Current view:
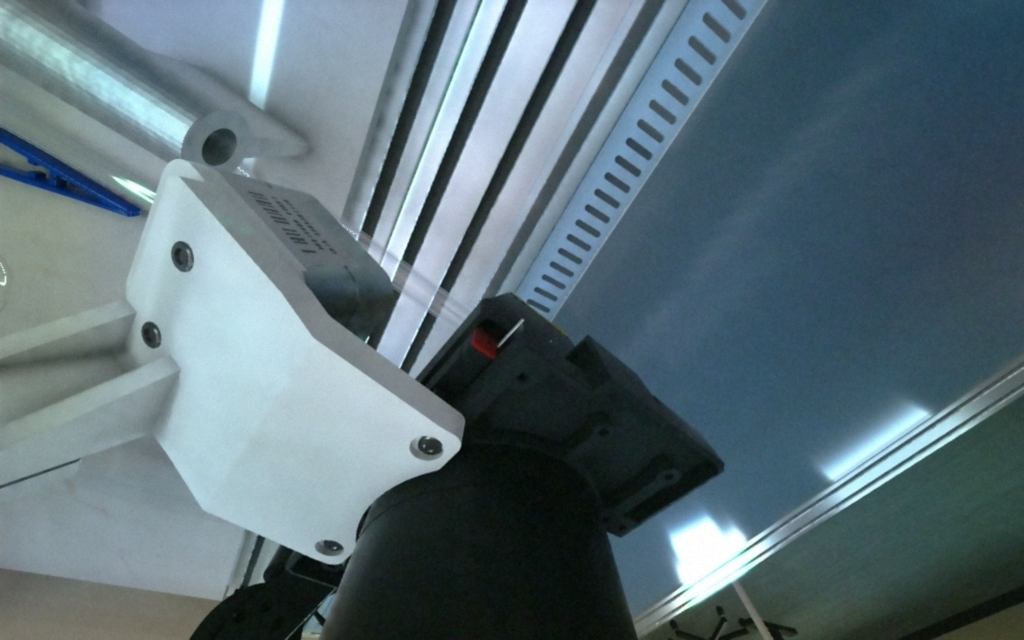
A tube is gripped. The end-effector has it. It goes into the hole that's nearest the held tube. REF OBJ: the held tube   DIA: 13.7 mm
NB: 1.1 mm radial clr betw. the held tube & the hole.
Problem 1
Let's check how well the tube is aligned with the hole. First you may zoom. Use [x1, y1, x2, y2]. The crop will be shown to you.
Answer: [180, 100, 300, 220]
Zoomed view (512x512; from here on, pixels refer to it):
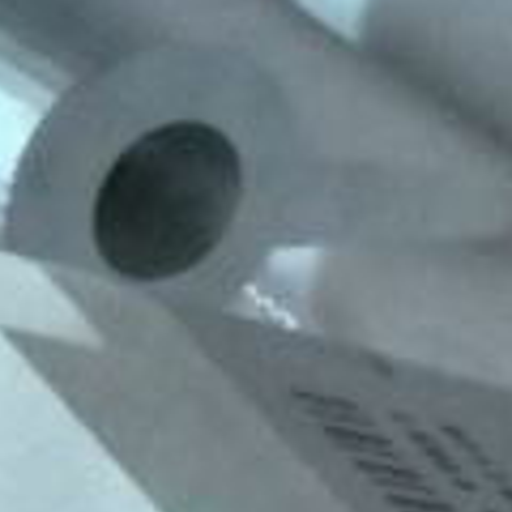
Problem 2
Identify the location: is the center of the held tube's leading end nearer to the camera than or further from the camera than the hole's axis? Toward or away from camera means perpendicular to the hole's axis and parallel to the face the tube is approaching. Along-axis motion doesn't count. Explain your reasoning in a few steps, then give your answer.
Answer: Leading end at (402, 376), hole at (171, 203)
Gap along the axis ≈ 20.4 mm
Pushed straight in, it lands at (171, 232)
Its miss has a component of 16.8 px further from the camera
Scale that way ≈ 8.18 px/mm
Offset = 16.8 / 8.18 = 2.1 mm
So: further
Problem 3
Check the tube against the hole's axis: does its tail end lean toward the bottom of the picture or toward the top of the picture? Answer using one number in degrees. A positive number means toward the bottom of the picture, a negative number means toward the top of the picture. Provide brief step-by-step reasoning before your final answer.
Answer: Leading end at (402, 376)
10 mm back along its center line: (503, 447)
If it were straight, that would be at (506, 442)
The difference has a component of 5.8 px toward the bottom of the picture
At about 10.09 px/mm, that's 5.8 / 10.09 = 0.6 mm
Its tail end leans asin(0.6 / 10) = 3° that way, so its leading end points toward the top of the picture
So: 3
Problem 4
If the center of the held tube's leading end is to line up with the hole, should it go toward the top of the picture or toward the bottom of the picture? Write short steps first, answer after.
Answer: Leading end at (402, 376), hole at (171, 203)
Gap along the axis ≈ 20.4 mm
Pushed straight in, it lands at (171, 232)
Its miss has a component of 24.8 px toward the bottom of the picture
Scale that way ≈ 10.98 px/mm
Offset = 24.8 / 10.98 = 2.3 mm
So: up
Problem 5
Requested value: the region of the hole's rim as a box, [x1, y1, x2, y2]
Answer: [92, 120, 242, 281]
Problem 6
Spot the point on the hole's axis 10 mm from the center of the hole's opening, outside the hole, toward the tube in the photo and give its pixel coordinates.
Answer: (289, 277)
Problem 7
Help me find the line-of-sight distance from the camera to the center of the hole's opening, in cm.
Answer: 17.6 cm
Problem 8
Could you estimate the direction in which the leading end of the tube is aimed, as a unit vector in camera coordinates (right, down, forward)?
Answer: [-0.76, -0.56, -0.31]
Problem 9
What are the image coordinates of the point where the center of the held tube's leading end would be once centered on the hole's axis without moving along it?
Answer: (405, 351)
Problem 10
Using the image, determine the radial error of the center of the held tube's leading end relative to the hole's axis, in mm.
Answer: 3.1
